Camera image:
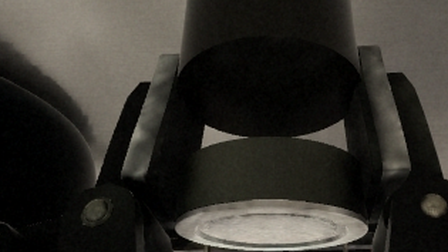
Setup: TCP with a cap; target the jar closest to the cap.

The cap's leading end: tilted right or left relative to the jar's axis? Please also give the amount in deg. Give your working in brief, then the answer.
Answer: Leading end at (271, 177)
10 mm back along its center line: (271, 220)
If it were straight, that would be at (272, 221)
The difference has a component of 0.6 px left
At about 4.63 px/mm, that's 0.6 / 4.63 = 0.1 mm
Its back end leans asin(0.1 / 10) = 1° that way, so its leading end points right
Answer: right, 1°

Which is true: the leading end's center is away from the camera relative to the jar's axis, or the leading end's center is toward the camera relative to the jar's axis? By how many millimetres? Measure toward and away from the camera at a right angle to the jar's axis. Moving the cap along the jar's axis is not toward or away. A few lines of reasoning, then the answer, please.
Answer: Leading end at (271, 177), jar at (269, 99)
Gap along the axis ≈ 14.8 mm
Pushed straight on, it lands at (271, 120)
Its miss has a component of 20.9 px away from the camera
Scale that way ≈ 2.18 px/mm
Offset = 20.9 / 2.18 = 9.6 mm
Answer: away, 9.6 mm

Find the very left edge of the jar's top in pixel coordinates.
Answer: (177, 99)

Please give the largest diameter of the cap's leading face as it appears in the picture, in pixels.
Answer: 181 px

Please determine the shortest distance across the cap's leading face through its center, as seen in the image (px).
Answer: 67 px

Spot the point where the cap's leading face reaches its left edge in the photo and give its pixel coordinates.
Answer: (183, 177)

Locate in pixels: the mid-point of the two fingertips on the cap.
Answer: (271, 71)
